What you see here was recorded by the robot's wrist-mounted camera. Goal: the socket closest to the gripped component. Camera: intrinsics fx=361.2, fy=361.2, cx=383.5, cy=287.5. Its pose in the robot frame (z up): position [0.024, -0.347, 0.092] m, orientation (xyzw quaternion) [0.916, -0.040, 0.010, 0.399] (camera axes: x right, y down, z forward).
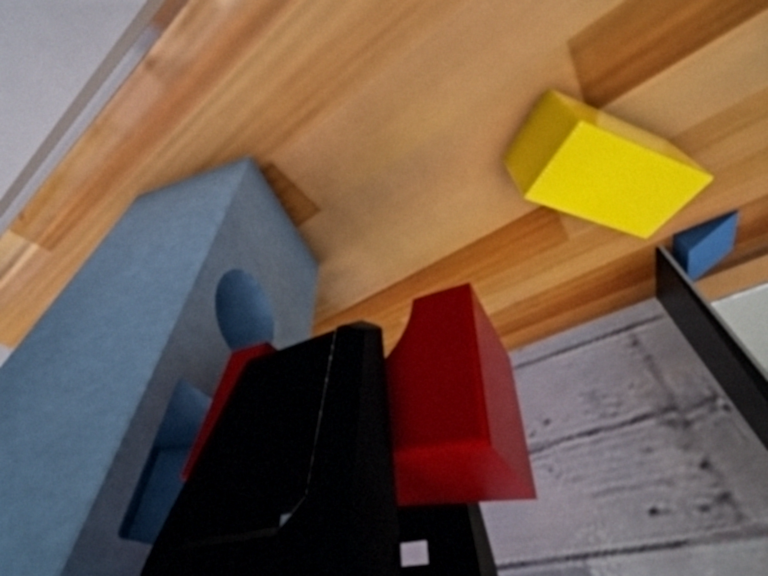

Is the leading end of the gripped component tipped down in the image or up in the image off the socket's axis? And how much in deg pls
1.4° up

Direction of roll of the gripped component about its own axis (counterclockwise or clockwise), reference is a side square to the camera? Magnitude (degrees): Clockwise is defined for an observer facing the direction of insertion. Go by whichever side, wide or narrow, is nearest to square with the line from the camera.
26.7° clockwise

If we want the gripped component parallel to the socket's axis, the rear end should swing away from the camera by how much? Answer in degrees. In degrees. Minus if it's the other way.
12.6

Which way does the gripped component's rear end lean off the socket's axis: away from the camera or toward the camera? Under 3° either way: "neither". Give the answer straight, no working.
Toward

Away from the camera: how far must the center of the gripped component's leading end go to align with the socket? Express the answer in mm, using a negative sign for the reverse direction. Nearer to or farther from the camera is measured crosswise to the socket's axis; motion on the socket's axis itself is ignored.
-4.4

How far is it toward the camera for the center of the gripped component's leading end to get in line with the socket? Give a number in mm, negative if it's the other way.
4.4

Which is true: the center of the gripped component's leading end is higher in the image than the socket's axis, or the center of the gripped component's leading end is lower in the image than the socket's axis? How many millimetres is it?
6.4 mm higher

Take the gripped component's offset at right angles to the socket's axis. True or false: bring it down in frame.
True

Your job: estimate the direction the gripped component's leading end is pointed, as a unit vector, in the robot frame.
[-0.90, -0.42, -0.11]

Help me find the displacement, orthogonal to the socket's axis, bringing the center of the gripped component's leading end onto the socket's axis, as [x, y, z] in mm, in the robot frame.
[-0.4, 1.5, 7.6]

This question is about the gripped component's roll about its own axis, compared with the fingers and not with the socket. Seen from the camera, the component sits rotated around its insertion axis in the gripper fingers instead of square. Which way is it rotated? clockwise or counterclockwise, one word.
clockwise
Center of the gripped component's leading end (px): [255, 431]
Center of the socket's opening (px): [204, 469]
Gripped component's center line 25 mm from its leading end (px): [340, 417]
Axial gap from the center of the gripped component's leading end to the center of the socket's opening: 10.8 mm
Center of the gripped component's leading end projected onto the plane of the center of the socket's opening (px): [217, 438]
